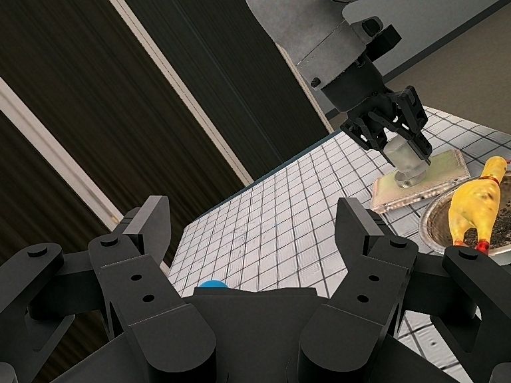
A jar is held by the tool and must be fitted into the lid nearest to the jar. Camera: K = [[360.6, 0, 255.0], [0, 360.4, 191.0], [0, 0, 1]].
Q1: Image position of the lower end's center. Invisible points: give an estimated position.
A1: (418, 167)
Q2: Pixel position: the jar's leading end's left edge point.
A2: (405, 176)
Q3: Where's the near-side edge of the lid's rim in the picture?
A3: (411, 178)
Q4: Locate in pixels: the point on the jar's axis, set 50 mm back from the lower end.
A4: (398, 143)
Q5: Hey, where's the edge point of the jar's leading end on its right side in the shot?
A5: (431, 159)
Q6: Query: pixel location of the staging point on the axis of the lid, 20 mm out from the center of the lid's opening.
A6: (402, 162)
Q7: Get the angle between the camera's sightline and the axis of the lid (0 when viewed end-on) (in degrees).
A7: 63 deg
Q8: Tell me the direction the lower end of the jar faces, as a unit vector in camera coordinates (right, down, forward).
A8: [0.68, 0.71, 0.19]
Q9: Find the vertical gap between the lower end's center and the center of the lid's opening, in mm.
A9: 5.2 mm
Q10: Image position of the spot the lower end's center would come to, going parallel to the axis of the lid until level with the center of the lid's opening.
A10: (419, 170)
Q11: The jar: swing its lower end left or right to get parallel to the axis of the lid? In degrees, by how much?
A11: left, 10 deg
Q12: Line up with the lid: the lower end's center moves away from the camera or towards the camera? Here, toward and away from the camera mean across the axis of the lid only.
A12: away
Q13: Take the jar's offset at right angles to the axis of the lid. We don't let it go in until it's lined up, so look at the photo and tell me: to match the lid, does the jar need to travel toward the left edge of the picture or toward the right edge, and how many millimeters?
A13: Toward the left edge, 15.4 mm
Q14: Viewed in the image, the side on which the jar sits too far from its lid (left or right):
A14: Right
